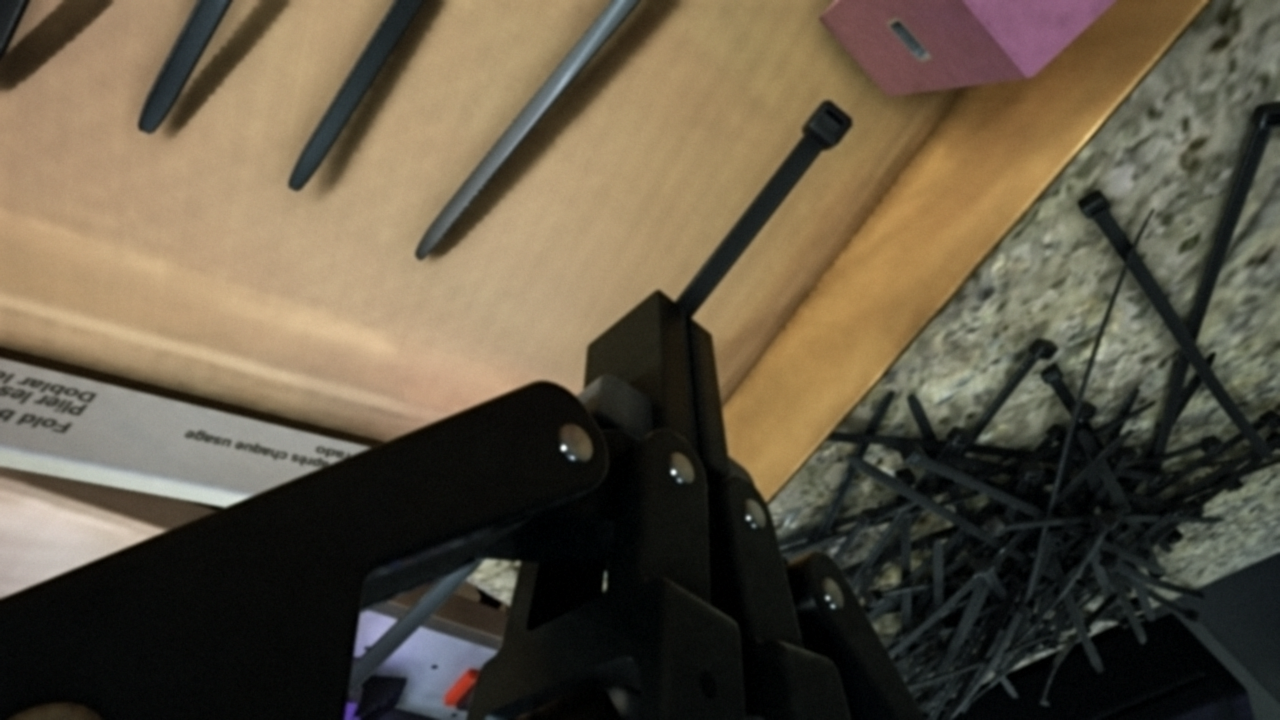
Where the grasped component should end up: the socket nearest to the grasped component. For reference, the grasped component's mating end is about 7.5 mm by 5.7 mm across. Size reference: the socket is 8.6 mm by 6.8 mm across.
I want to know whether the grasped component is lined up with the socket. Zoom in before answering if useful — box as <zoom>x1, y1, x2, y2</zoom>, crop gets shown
<zoom>680, 0, 950, 270</zoom>
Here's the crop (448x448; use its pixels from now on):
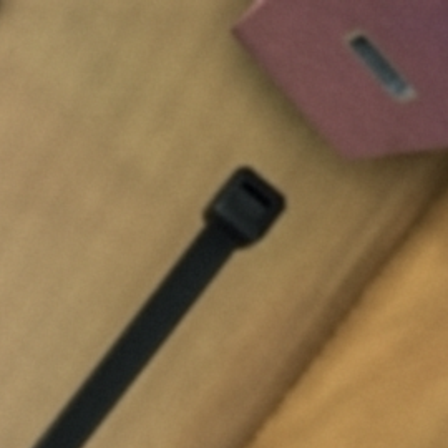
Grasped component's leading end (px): (263, 184)
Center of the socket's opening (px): (379, 67)
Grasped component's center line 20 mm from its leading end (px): (146, 320)
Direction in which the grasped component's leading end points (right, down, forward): [0.64, -0.75, -0.16]
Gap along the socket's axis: 17 mm
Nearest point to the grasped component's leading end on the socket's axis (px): (262, 186)
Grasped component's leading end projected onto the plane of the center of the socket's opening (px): (382, 63)

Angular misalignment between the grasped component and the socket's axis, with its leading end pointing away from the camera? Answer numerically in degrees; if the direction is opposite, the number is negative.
+11

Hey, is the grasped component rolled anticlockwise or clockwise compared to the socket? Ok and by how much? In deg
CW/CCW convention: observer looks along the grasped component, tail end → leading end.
4 deg anticlockwise

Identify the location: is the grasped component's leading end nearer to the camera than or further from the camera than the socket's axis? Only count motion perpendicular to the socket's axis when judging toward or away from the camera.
Nearer

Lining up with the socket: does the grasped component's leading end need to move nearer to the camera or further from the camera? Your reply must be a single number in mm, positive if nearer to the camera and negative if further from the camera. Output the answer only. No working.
-2

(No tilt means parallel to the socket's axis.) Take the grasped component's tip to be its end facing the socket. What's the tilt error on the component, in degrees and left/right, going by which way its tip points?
4° left

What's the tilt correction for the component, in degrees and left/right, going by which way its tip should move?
4° right
